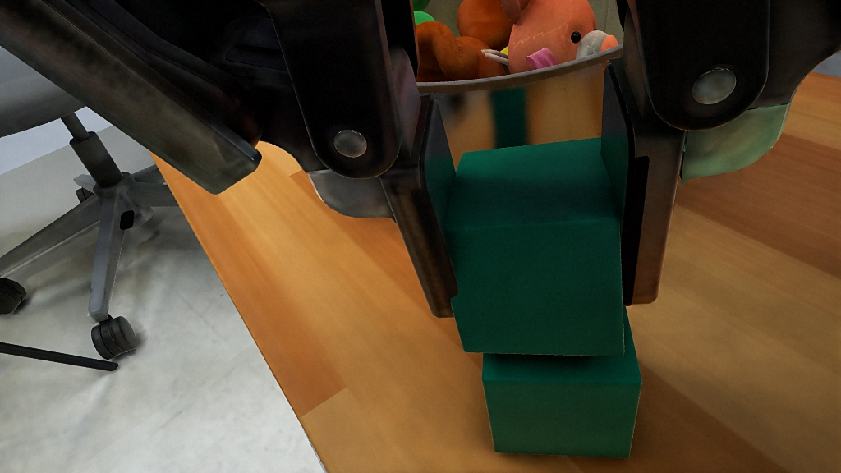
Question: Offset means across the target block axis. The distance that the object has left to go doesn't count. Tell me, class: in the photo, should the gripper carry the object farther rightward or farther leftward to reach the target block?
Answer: It should carry it farther rightward.
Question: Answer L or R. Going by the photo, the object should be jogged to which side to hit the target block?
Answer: R
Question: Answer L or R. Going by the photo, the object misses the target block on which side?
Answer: L
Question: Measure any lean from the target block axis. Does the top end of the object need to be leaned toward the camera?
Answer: Yes
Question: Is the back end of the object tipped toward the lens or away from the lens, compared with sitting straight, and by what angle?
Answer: Away from the lens, 6°
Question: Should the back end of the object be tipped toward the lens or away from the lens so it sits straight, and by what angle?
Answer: Toward the lens, 6°
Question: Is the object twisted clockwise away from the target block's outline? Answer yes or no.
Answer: Yes
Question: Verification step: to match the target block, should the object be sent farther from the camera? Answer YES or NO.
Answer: NO
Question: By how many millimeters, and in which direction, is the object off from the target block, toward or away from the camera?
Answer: 2 mm away from the camera
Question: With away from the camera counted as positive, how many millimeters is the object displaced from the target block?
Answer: 2 mm
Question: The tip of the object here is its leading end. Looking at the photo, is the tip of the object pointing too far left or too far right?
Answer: It's pointing too far right.
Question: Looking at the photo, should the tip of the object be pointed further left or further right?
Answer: It should be pointed further left.
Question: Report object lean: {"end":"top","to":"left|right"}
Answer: {"end":"top","to":"left"}
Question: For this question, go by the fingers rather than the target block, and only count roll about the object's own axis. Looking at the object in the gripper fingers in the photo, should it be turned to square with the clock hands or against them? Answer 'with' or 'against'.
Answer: against
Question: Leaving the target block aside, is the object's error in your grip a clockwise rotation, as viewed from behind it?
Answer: Yes
